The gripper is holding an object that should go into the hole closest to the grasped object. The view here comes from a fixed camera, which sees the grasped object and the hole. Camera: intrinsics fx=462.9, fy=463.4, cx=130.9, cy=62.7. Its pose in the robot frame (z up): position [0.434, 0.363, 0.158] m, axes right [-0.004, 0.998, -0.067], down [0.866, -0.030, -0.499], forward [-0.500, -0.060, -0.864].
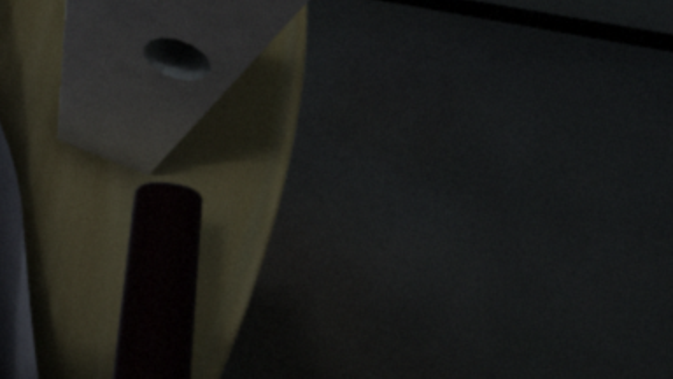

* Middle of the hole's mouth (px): [176, 60]
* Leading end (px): [169, 185]
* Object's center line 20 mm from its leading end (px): [155, 331]
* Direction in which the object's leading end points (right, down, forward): [0.12, -0.93, 0.35]
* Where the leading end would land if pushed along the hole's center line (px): [208, 57]
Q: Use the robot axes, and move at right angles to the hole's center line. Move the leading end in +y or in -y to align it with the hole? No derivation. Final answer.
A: -y
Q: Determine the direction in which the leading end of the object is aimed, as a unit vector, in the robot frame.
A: [-0.98, 0.13, 0.15]
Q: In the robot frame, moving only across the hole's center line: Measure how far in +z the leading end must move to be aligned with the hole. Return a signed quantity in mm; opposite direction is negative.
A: -3.8
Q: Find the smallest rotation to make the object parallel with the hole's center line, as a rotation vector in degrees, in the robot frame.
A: [-3, -8, -11]
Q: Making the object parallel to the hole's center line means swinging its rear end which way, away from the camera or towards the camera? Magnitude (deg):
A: Towards, 8°
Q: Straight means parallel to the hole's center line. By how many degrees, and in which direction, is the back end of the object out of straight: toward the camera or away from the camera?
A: 8°, away from the camera
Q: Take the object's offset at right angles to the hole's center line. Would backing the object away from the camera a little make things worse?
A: No
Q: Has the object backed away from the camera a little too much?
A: No
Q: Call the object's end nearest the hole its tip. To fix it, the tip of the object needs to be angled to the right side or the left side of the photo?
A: It needs to be angled to the right side.
